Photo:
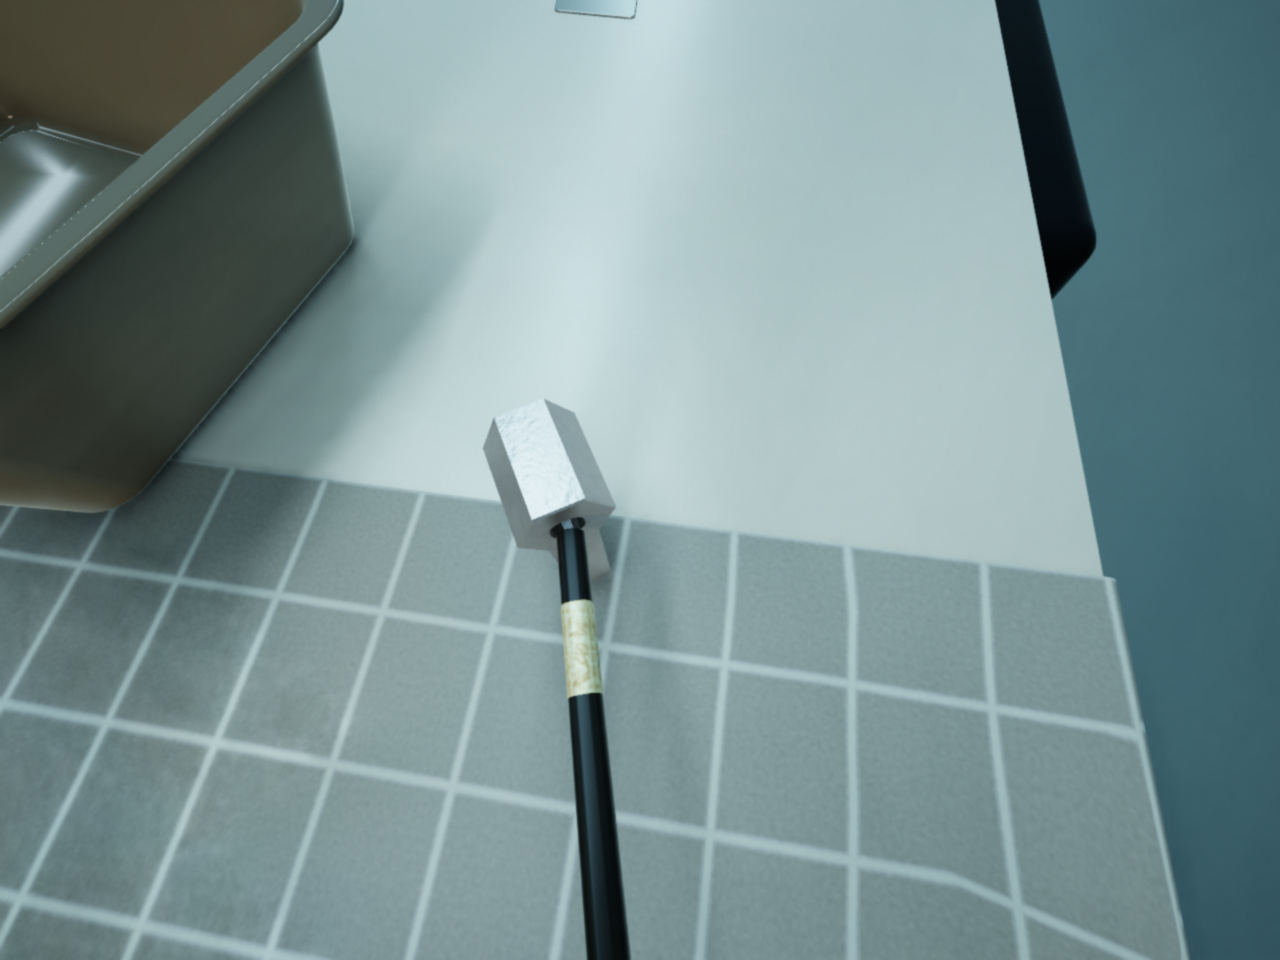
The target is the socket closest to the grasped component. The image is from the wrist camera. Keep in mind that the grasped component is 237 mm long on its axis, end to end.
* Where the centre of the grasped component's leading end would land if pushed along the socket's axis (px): (567,523)
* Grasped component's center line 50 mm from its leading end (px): (590,751)

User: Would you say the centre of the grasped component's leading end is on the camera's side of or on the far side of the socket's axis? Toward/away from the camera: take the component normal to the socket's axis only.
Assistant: Camera's side

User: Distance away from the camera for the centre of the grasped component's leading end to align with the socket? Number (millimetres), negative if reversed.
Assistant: 2.8

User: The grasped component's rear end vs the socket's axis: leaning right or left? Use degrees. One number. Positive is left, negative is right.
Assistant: 15
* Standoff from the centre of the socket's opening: 2.9 mm
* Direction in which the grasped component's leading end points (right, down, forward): [-0.15, -0.84, 0.52]

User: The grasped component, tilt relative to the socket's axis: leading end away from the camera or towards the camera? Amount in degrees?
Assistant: Away, 7°

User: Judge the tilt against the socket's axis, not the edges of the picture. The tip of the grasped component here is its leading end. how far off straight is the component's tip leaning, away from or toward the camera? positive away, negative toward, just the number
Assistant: +7°
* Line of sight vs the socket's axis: 68°
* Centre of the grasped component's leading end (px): (570,533)
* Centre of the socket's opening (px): (567,527)
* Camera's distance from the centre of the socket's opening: 14.3 cm
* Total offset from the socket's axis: 2.8 mm
